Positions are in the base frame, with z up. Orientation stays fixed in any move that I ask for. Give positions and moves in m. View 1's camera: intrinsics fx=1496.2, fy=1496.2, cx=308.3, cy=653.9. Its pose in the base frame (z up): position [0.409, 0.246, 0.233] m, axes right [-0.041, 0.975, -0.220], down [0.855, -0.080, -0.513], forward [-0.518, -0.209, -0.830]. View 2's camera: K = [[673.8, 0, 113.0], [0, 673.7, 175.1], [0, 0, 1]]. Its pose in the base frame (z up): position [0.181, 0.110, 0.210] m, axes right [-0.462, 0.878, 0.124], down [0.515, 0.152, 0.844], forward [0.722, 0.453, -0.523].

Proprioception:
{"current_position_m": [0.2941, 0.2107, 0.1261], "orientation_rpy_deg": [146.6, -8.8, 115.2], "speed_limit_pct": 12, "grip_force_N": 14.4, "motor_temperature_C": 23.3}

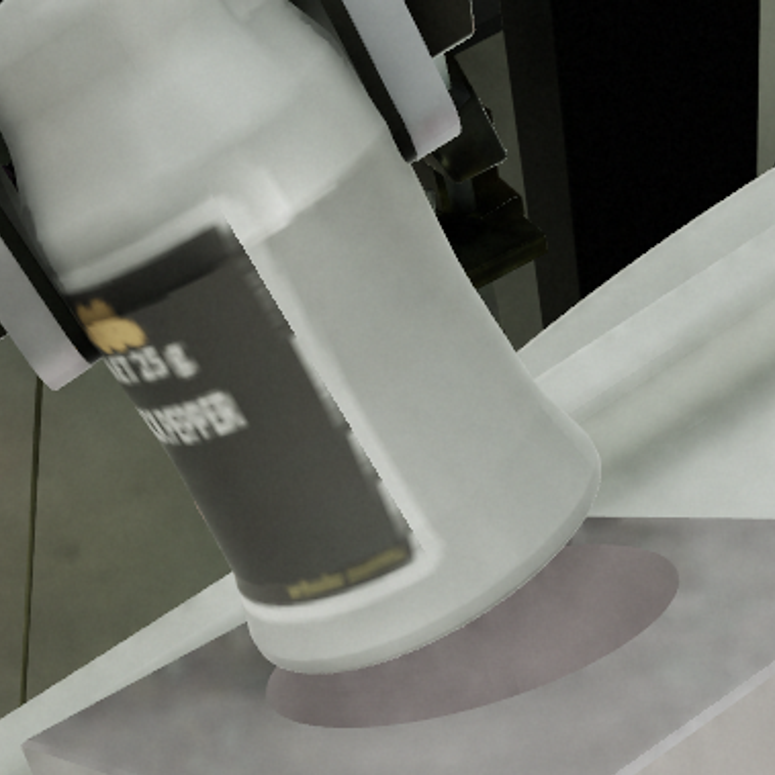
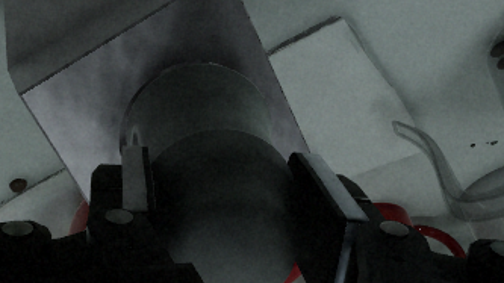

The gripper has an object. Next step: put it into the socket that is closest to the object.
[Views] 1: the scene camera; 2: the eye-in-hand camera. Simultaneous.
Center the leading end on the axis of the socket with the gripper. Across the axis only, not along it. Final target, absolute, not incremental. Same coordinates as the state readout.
[0.2965, 0.2131, 0.1285]
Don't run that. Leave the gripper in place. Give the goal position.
[0.2941, 0.2107, 0.1261]
